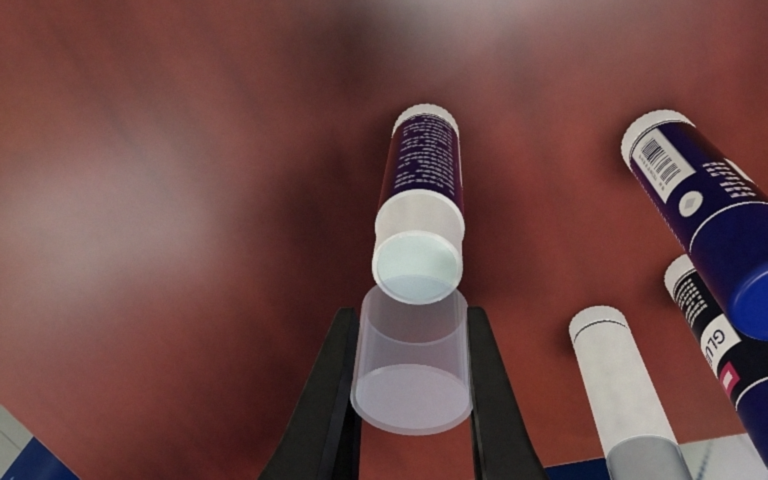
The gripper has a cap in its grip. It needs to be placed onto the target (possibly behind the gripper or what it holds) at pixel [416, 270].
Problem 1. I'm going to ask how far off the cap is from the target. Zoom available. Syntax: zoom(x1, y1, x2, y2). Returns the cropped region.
zoom(290, 160, 550, 420)
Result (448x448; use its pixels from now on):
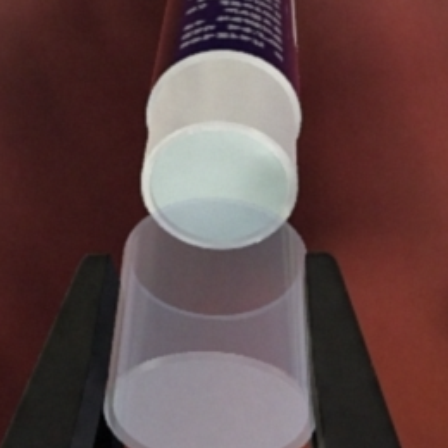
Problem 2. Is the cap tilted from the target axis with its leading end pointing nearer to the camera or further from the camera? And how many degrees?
nearer, 8.7°
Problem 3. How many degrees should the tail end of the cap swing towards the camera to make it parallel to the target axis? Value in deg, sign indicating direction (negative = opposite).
8.7
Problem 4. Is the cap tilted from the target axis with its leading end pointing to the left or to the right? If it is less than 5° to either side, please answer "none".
none
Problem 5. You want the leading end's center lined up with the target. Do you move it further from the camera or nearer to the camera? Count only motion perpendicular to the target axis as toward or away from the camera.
nearer
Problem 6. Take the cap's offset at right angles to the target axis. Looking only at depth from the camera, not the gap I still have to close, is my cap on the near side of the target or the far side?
It's on the far side.
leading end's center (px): (215, 261)
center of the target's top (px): (218, 189)
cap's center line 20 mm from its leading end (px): (210, 386)
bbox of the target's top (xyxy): [141, 122, 297, 250]
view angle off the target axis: 35.4°
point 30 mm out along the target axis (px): (208, 338)
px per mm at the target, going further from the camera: 5.7
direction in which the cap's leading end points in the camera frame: [0.07, -0.66, 0.75]
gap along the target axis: 10.5 mm
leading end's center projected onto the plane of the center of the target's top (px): (218, 215)
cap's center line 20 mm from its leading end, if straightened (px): (208, 369)
